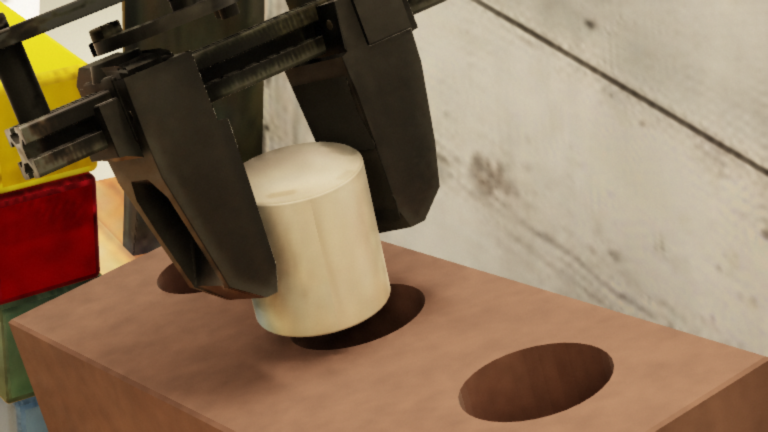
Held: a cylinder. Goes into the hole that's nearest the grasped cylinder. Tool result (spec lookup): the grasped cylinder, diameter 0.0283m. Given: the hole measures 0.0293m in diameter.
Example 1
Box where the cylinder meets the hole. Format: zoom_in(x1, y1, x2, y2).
zoom_in(180, 132, 480, 432)
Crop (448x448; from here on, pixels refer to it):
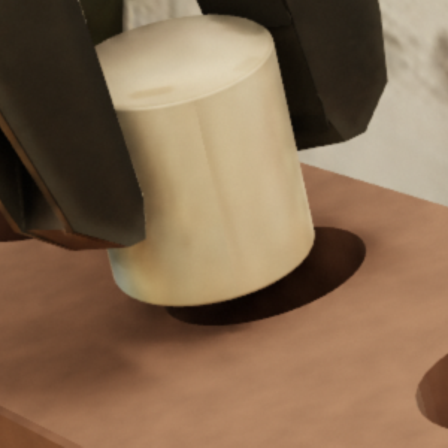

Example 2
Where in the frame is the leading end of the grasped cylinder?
[214, 255]

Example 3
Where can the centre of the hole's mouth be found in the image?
[264, 274]

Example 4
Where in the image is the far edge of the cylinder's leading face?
[202, 212]

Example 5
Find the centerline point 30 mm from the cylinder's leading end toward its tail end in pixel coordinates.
[169, 60]

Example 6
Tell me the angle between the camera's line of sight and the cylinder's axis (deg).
63 degrees

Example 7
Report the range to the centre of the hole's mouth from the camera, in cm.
40.6 cm

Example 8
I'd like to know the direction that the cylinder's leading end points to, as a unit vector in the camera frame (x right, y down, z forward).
[0.19, 0.89, 0.42]

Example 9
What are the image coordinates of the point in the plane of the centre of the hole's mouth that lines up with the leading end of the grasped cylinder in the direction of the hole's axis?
[225, 293]

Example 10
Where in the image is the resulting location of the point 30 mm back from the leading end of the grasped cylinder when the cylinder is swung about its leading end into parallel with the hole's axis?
[154, 58]

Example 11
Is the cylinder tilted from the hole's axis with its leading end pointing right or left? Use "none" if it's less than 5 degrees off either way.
none

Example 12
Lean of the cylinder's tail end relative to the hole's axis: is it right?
Yes

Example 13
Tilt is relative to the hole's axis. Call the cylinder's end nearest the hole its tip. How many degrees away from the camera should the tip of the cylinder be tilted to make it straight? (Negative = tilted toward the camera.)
-5°

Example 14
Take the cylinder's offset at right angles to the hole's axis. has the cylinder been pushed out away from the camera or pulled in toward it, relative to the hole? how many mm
pulled in toward the camera, 2.3 mm

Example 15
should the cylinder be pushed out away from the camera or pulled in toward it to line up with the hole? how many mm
pushed out away from the camera, 2.3 mm

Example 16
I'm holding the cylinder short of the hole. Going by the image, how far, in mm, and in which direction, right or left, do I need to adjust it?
5.9 mm, right

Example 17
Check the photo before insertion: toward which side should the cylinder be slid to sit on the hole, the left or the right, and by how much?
The right, 5.9 mm

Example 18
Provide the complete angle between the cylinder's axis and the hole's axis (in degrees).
6 degrees
